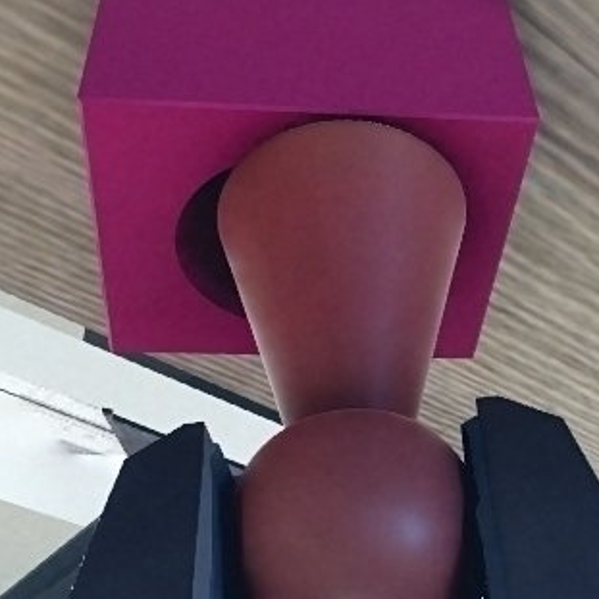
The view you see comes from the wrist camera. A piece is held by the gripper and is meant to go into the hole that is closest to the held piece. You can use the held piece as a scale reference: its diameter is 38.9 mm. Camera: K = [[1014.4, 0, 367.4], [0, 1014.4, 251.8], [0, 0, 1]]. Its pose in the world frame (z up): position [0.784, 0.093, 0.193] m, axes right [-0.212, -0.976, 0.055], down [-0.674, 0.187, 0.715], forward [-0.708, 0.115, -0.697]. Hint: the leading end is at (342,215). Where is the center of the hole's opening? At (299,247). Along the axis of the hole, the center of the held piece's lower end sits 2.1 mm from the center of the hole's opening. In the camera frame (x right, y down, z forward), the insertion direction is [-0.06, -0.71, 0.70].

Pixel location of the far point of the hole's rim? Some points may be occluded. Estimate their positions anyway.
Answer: (304,326)

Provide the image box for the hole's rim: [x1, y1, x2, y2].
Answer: [175, 152, 422, 326]

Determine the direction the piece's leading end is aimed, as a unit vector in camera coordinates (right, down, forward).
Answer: [-0.05, -0.71, 0.71]

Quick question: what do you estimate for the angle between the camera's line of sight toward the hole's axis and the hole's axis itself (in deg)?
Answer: 45 degrees

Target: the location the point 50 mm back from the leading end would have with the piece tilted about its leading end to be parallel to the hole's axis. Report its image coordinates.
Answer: (357,494)

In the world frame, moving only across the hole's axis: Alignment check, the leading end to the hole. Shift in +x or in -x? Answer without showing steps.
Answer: -x

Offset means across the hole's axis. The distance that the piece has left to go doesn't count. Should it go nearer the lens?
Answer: No

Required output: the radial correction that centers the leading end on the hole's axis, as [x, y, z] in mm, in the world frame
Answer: [-7.2, 8.8, 0.0]

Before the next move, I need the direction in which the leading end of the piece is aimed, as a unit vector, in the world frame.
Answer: [-0.01, 0.00, -1.00]

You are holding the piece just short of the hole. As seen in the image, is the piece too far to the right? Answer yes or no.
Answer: Yes

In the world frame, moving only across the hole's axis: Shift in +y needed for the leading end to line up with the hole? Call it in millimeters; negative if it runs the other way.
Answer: 9
